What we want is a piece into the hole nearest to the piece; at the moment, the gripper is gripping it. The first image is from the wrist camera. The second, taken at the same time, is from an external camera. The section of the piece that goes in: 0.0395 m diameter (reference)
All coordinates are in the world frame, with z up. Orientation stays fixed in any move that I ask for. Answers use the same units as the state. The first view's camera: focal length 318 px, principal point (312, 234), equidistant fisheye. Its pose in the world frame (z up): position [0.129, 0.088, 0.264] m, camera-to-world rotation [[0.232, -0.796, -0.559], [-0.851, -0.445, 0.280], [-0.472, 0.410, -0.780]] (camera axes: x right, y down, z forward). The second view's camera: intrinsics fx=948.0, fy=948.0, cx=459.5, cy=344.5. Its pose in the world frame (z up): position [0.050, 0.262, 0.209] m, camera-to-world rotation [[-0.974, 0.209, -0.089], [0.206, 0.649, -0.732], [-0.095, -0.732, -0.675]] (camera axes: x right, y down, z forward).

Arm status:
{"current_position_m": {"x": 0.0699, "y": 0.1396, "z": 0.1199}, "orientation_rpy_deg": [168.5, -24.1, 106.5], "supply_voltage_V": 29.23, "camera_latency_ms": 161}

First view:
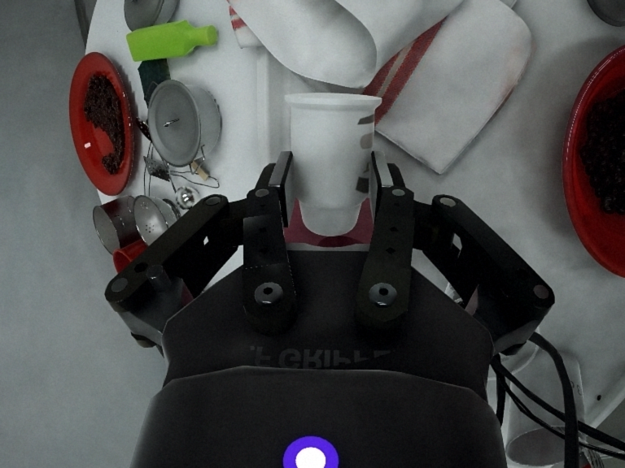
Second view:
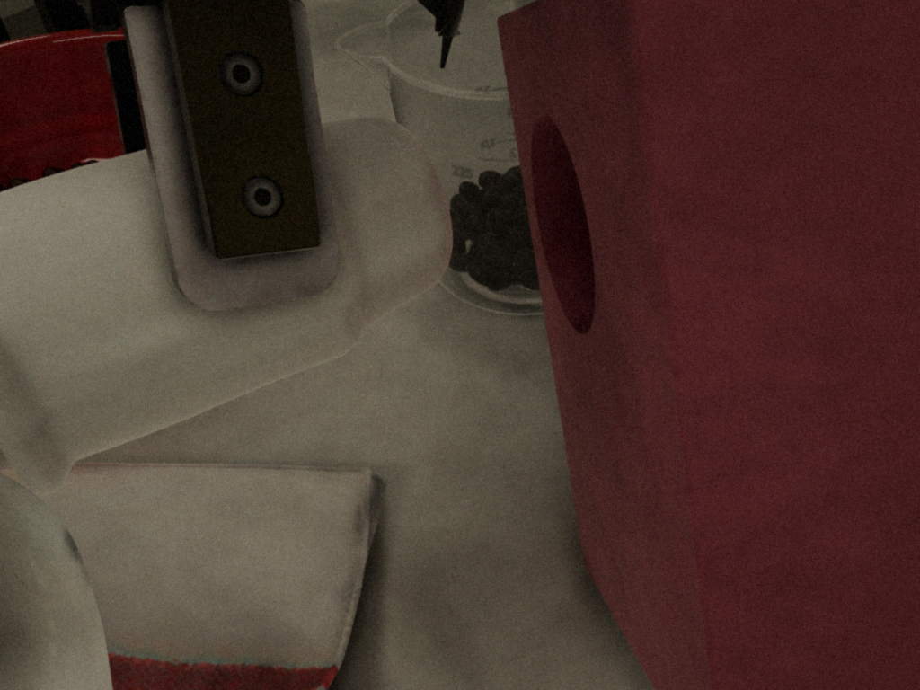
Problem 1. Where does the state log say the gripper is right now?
{"x": 0.0699, "y": 0.1396, "z": 0.1199}
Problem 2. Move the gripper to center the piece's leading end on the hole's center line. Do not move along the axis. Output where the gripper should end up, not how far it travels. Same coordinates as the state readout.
{"x": 0.0699, "y": 0.1277, "z": 0.0991}
